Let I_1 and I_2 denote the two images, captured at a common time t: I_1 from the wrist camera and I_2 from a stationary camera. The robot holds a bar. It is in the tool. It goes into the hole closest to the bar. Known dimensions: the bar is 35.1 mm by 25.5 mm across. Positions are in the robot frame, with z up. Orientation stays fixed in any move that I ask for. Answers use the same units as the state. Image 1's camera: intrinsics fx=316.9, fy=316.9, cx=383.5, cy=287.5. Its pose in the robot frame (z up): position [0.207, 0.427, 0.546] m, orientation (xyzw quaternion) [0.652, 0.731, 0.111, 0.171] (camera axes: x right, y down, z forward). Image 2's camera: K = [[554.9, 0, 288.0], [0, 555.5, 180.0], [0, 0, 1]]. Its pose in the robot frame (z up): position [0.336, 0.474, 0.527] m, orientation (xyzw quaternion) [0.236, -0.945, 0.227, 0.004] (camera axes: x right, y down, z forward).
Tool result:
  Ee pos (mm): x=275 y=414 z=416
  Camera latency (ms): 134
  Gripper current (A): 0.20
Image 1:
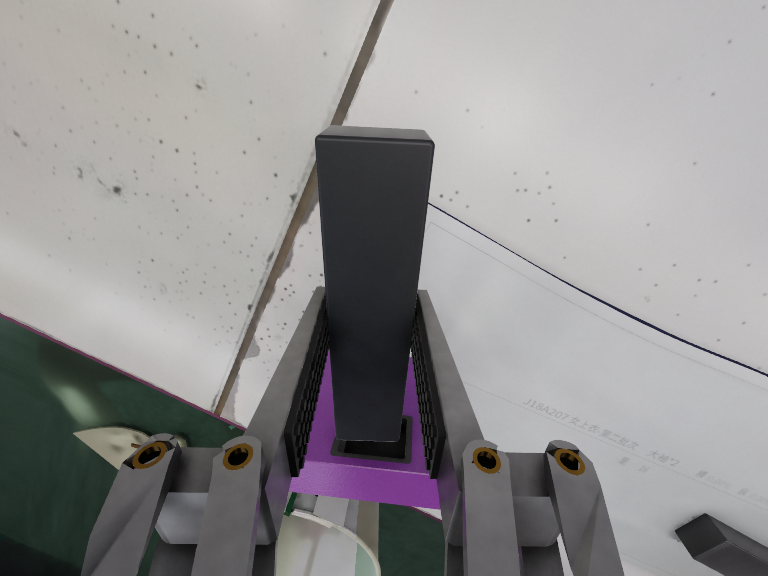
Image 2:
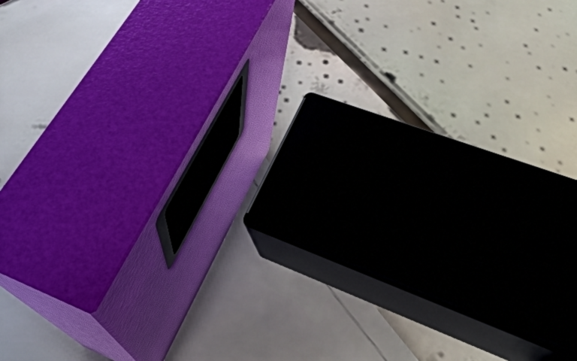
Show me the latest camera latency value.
134 ms

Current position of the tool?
x=275 y=414 z=416

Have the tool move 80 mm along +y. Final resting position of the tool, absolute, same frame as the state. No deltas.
x=275 y=494 z=416

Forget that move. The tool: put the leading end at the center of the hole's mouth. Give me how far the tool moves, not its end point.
x=18 y=4 z=-7
